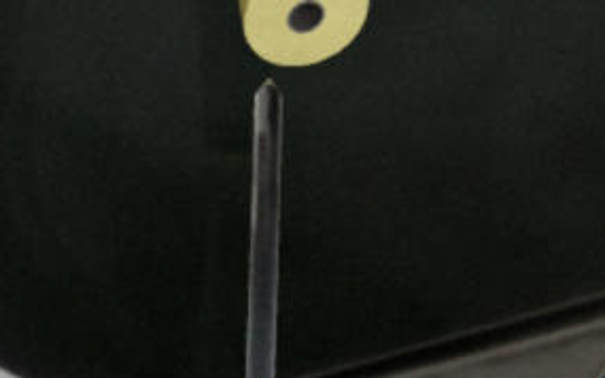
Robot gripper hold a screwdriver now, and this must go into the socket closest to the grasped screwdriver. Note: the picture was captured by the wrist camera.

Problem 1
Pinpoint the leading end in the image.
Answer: (268, 77)
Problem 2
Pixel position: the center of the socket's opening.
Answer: (305, 17)
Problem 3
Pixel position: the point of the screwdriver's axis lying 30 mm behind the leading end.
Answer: (263, 288)
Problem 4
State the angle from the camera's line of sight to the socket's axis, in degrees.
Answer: 50°
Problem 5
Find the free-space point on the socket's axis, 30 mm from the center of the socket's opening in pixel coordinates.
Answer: (336, 221)
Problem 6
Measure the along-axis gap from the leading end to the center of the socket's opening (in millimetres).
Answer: 11 mm
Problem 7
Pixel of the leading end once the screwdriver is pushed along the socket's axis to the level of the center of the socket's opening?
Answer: (258, 4)
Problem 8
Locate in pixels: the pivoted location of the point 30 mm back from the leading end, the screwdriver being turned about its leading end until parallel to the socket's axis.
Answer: (299, 289)
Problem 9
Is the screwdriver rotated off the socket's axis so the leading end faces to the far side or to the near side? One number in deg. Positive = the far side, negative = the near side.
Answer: 3
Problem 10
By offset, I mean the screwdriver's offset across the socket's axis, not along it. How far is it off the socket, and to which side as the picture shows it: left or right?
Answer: 6 mm to the left
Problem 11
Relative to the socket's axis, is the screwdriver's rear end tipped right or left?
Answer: left
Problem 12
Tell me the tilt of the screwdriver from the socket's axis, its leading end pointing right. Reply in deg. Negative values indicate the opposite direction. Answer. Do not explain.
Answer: 9
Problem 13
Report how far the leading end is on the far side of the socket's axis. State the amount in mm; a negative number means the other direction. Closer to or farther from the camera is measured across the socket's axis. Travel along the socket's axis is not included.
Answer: -4
